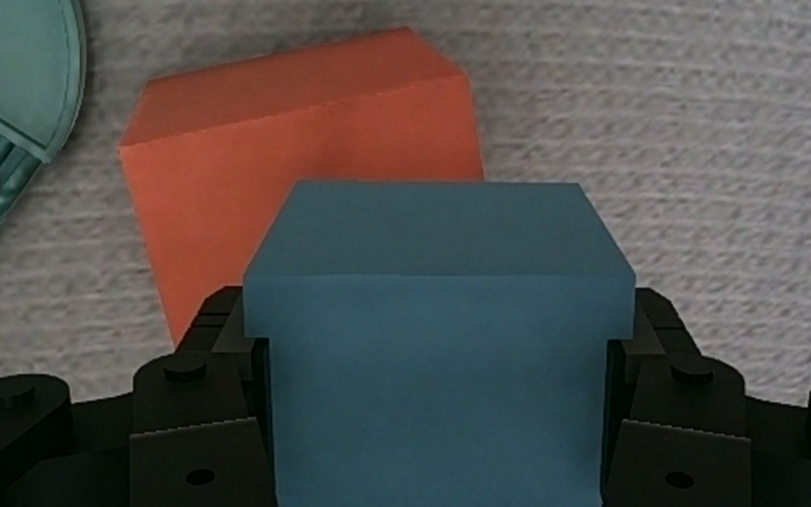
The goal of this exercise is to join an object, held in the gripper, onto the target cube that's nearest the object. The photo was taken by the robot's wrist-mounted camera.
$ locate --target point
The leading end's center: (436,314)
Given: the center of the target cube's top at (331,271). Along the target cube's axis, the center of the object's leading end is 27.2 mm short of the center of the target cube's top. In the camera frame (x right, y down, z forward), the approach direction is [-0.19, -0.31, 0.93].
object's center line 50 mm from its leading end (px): (437,449)
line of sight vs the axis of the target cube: 22°
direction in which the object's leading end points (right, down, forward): [0.01, -0.26, 0.96]
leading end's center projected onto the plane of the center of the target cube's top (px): (410,262)
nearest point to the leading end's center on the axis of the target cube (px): (346,325)
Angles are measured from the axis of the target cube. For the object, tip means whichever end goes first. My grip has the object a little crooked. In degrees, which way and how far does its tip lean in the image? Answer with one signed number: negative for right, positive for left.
-10°
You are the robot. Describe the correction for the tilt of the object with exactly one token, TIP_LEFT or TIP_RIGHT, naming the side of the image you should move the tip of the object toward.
TIP_LEFT
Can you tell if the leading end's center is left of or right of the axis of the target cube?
right
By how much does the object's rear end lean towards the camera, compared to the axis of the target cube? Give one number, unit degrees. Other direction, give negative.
7
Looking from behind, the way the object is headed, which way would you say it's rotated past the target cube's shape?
Clockwise.
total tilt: 12°
